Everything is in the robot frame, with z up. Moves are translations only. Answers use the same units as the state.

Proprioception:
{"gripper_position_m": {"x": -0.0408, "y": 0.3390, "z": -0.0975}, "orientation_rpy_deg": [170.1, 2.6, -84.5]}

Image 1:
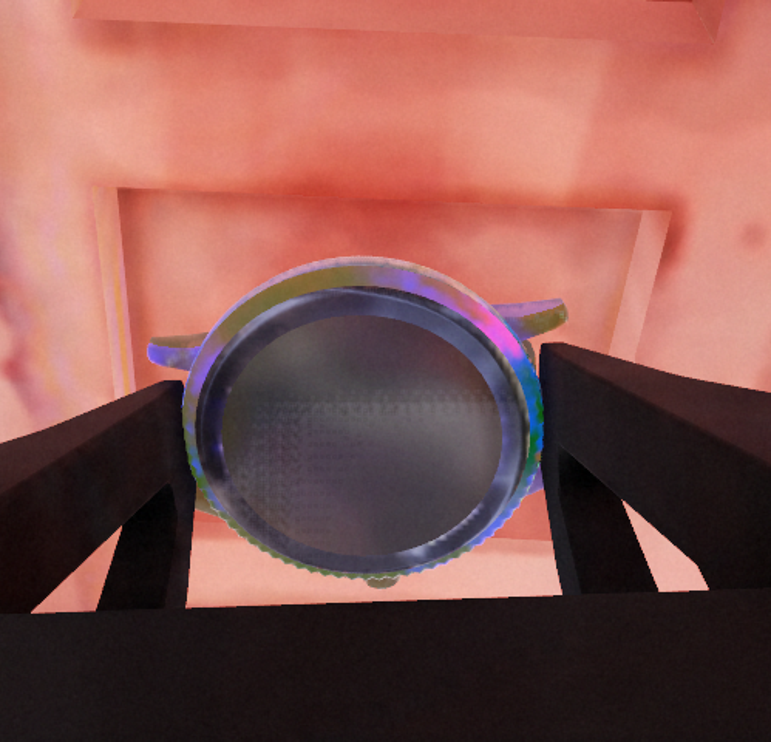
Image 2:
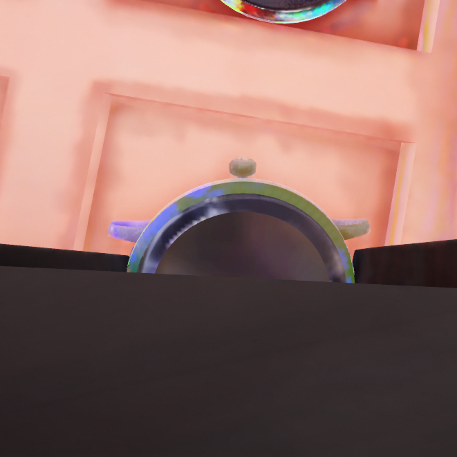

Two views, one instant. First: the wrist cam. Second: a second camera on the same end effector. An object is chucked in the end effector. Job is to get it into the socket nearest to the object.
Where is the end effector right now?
{"x": -0.0408, "y": 0.3390, "z": -0.0975}
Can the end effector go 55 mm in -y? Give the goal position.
{"x": -0.0408, "y": 0.2840, "z": -0.0975}
